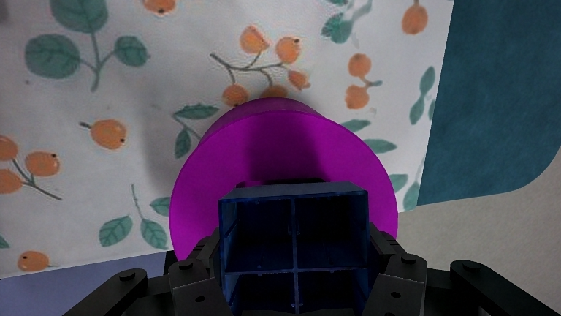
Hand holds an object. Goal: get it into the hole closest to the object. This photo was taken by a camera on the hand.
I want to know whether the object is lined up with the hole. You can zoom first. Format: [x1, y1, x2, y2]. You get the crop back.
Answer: [180, 86, 410, 316]
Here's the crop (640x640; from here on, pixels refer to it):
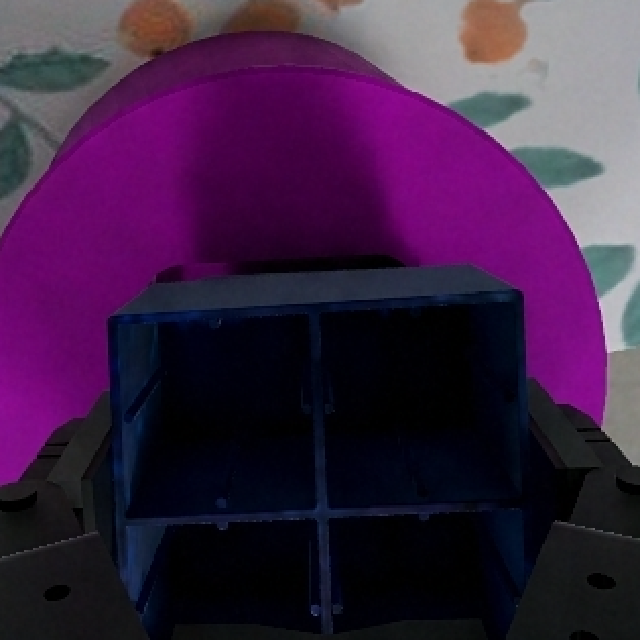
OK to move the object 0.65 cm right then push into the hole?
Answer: No. That move goes the wrong way. Swing the object's rear end 8° to the far side, pivoting on its leading end. Shift the object 0.65 cm left. Then slide it straight in.
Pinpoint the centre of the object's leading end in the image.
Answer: (316, 407)
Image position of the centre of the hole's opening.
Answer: (286, 390)
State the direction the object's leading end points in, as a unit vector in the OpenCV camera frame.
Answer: [0.03, -0.03, 1.00]
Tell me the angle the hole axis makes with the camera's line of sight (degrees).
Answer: 23
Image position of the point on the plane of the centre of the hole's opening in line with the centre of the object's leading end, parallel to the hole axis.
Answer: (315, 391)
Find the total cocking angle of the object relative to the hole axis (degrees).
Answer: 8
